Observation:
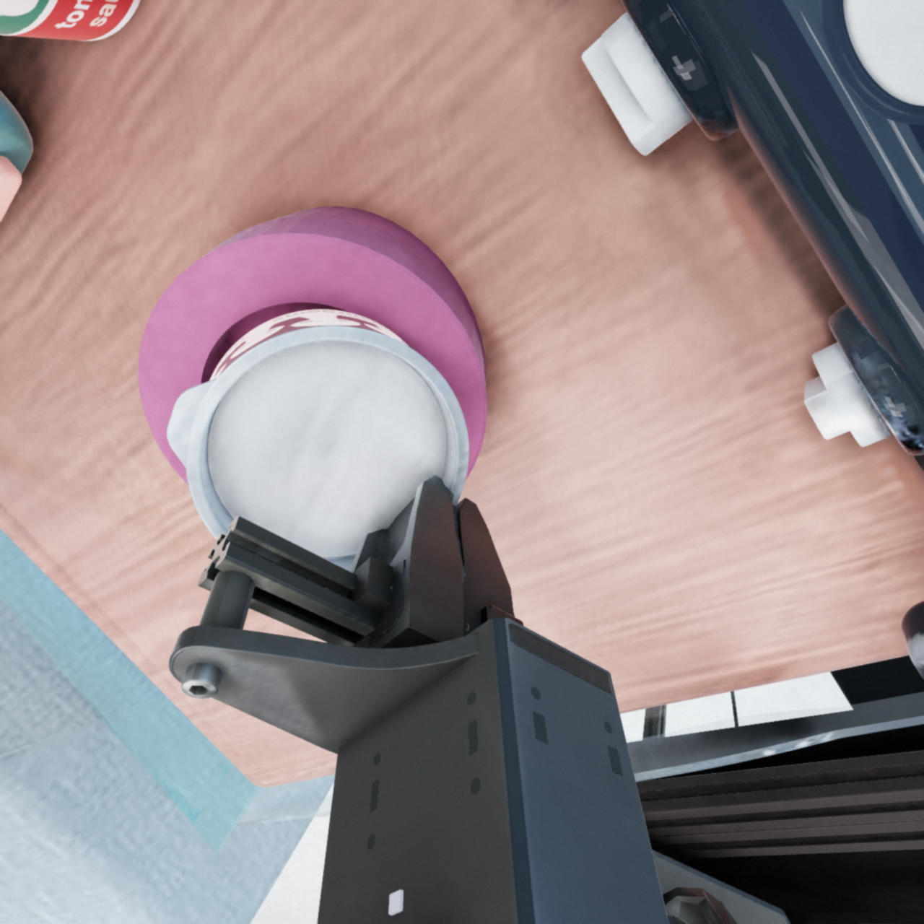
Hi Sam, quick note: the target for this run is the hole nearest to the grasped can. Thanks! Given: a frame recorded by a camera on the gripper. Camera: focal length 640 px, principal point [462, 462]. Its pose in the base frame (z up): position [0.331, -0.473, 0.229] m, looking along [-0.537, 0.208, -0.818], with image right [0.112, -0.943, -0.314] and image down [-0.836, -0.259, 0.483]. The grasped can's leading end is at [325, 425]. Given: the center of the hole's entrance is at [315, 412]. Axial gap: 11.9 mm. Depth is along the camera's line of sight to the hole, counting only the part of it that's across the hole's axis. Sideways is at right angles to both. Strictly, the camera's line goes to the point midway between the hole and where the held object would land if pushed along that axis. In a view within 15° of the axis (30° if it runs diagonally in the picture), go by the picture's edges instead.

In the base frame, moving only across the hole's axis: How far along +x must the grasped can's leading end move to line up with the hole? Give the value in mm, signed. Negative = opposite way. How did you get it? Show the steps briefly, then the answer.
Move right ≈ -4.1 mm, along [-0.33, -0.90, -0.29]
Move farther from the camera ≈ 3.9 mm, along [-0.95, 0.30, 0.12]
x: -4.1 × -0.33 + 3.9 × -0.95 = -2.4 mm
Final answer: -2.4

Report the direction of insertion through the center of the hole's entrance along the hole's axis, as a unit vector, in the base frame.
[-0.02, 0.31, -0.95]

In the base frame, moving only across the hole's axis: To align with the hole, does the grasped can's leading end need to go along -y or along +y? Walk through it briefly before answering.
Move right ≈ -4.1 mm, along [-0.33, -0.90, -0.29]
Move farther from the camera ≈ 3.9 mm, along [-0.95, 0.30, 0.12]
y: -4.1 × -0.9 + 3.9 × 0.3 = 4.9 mm
Final answer: +y

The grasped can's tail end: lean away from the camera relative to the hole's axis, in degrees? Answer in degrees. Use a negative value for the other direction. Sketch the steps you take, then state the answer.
Leading end at [325, 425]
30 mm back along its center line: [334, 462]
If it were straight, that would be at [303, 483]
The difference has a component of 27.1 px closer to the camera
At about 3.39 px/mm, that's 27.1 / 3.39 = 8.0 mm
Its tail end leans asin(8.0 / 30) = 15° that way, so its leading end points farther from the camera
Final answer: -15

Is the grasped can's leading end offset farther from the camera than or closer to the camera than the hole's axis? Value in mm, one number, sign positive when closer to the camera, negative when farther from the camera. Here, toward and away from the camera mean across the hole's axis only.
+3.9

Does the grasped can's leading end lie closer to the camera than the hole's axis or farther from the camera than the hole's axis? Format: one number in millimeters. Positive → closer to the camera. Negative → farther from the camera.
+3.9

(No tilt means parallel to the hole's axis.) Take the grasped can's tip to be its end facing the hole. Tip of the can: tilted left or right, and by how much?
Left by 9°

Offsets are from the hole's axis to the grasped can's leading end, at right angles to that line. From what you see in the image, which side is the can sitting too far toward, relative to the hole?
The right

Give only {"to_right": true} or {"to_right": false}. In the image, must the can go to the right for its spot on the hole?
{"to_right": false}
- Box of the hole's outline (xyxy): [200, 302, 427, 503]
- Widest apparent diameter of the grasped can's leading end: 235 px
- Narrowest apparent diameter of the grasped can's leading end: 220 px
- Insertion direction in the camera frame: [0.00, -0.52, 0.85]
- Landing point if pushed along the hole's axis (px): [332, 407]
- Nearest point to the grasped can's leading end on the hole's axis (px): [307, 431]
